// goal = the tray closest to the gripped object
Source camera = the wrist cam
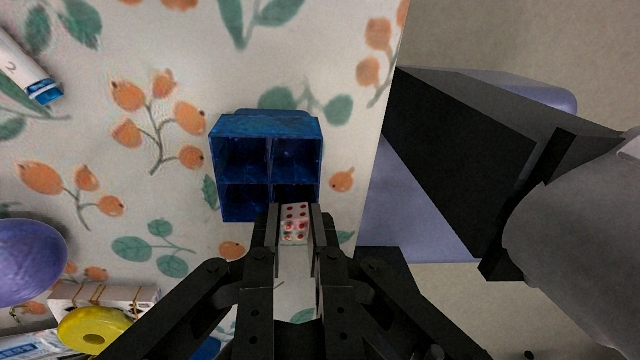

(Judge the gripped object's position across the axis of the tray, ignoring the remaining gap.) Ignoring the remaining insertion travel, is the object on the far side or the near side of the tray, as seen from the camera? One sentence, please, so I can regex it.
It is on the near side.
